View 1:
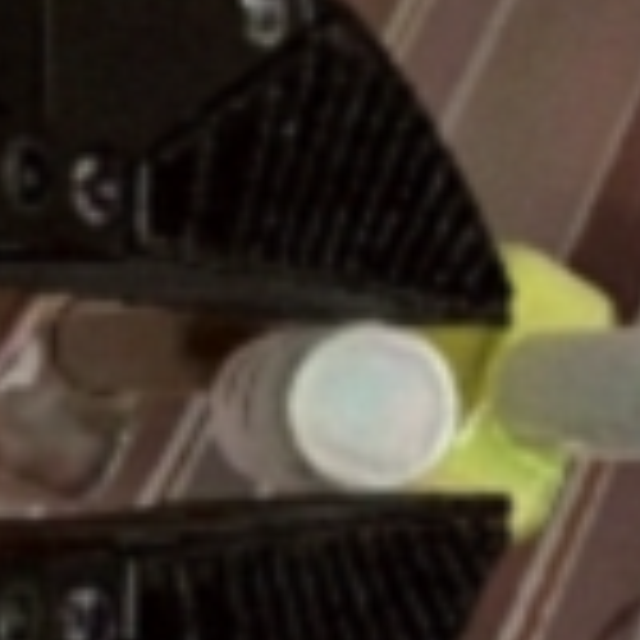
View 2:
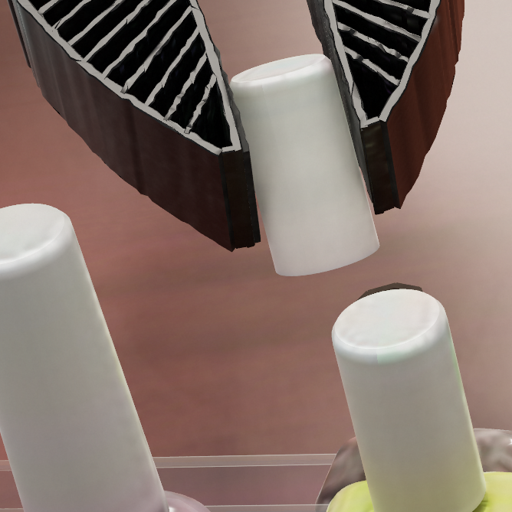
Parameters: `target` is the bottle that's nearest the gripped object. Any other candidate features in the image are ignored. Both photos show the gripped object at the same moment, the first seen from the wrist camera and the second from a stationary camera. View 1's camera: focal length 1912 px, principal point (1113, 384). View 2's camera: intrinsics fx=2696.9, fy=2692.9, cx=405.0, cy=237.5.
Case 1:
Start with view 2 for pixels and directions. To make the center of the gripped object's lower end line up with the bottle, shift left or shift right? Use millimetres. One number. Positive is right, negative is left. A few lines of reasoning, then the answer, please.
Leading end at (327, 257), bottle at (388, 304)
Gap along the axis ≈ 11.5 mm
Pushed straight on, it lands at (343, 321)
Its miss has a component of 47.3 px left
Scale that way ≈ 6.52 px/mm
Offset = 47.3 / 6.52 = 7.3 mm
Answer: 7.3
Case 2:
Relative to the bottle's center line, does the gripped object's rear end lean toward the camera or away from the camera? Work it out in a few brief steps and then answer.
If it were straight, the gripped object would be seen about 60° from end-on
It's seen about 77° from end-on
Its rear end leans 77 - 60 = 17° away from the camera, so its leading end points toward the camera
Answer: away
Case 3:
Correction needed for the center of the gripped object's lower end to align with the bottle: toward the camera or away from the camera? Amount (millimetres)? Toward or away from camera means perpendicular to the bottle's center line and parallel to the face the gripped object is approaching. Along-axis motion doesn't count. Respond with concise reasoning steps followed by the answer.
View 2: leading end at (327, 257), bottle at (388, 304)
View 1: leading end at (293, 410), bottle at (228, 340)
Let g be the gap along the axis, d the offset away from view 2's camera, and s the offset to the right in view 2
s ≈ -7.3 mm
In view 2 it looks 8.9 mm out along the axis: 0.85 g + 0.52 d + 0.01 s = 8.9
In view 1 it looks 5.9 mm out along the axis: 0.47 g - 0.87 d + 0.13 s = 5.9
Solving: g = 11.6 mm, d = -1.6 mm
Answer: away, 1.6 mm
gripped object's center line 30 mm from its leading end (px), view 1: (373, 407)
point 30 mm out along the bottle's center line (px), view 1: (387, 336)
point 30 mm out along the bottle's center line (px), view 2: (347, 136)
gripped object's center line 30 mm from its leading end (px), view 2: (278, 68)
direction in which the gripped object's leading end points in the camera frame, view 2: [0.24, 0.94, 0.23]
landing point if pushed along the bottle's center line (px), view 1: (235, 409)
